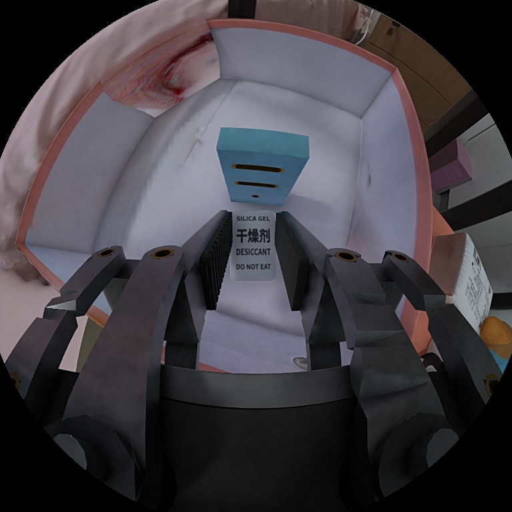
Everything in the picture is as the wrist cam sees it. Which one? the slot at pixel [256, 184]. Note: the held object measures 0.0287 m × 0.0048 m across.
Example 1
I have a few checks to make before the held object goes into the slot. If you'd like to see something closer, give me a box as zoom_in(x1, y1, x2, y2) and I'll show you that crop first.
zoom_in(180, 130, 360, 310)
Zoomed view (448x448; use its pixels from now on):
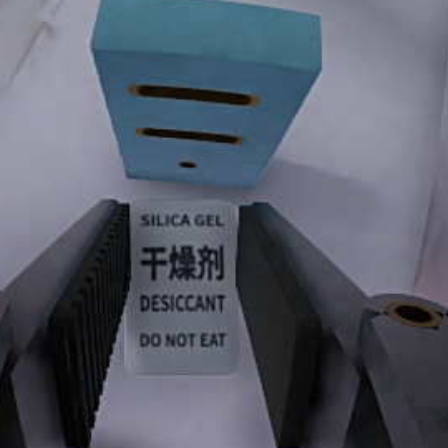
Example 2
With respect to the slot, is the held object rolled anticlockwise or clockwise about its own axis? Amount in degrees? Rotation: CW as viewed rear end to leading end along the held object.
0 deg
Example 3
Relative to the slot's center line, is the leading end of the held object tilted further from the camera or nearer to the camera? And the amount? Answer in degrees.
4 deg further
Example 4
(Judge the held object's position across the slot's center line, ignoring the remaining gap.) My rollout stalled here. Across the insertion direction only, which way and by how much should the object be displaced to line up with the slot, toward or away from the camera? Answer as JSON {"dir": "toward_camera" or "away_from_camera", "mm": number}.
{"dir": "away_from_camera", "mm": 16.8}
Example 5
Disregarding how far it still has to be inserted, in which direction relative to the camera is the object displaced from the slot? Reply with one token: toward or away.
toward
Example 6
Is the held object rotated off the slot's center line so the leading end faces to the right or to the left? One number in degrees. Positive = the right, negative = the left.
-5
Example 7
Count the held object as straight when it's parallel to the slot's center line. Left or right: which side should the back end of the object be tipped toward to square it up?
Left
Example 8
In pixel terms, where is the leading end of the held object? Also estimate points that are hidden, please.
(182,199)
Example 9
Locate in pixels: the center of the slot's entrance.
(190,135)
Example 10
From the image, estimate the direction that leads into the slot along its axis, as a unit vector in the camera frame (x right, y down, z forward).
[0.09, -1.00, 0.05]
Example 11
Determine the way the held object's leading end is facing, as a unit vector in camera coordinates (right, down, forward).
[-0.01, -0.99, 0.12]
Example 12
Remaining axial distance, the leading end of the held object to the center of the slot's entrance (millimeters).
26.0 mm
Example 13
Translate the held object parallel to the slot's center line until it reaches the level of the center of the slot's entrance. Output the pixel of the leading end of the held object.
(190,111)
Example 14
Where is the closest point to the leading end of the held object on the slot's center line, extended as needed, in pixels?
(182,215)
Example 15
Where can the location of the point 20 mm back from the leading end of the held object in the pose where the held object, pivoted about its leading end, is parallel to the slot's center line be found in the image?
(175,275)
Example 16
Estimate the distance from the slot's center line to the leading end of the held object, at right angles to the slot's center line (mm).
16.8
